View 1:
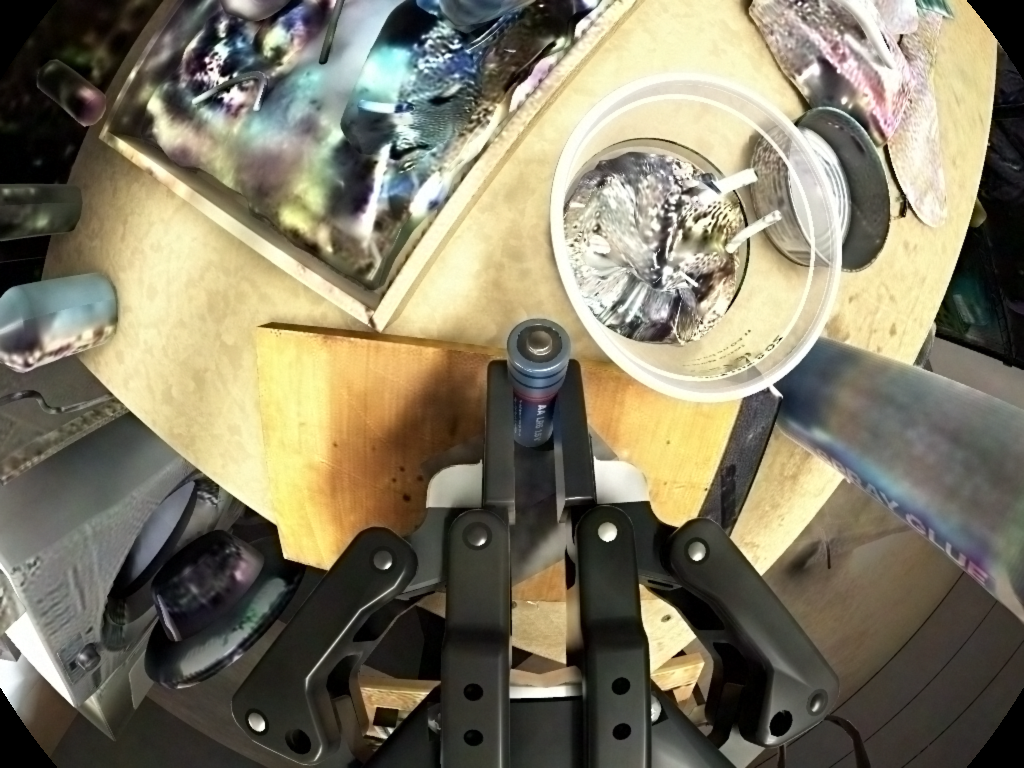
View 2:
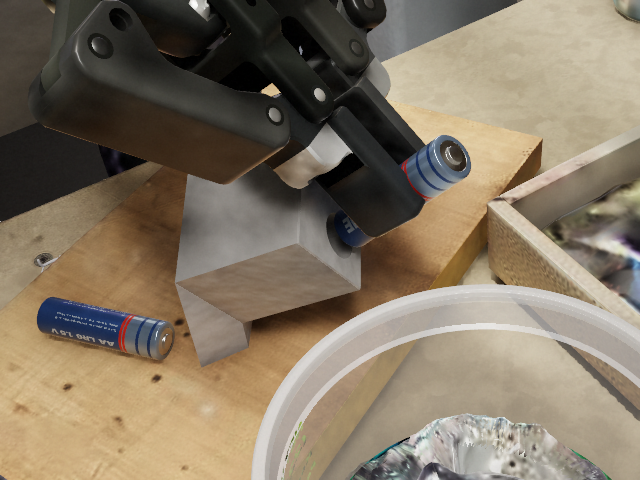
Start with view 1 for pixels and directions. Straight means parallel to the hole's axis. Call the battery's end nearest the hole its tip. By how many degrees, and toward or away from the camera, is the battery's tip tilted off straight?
21.0 degrees, away from the camera.
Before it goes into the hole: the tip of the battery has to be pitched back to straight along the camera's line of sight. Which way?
Toward the lens
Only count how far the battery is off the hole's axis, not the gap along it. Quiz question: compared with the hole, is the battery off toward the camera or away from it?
Away from it
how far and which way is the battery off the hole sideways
4 mm left
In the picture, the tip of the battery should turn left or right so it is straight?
right
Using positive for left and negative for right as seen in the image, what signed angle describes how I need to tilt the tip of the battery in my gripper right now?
-7.8°
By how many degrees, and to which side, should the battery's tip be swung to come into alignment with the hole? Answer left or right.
7.8 degrees, right
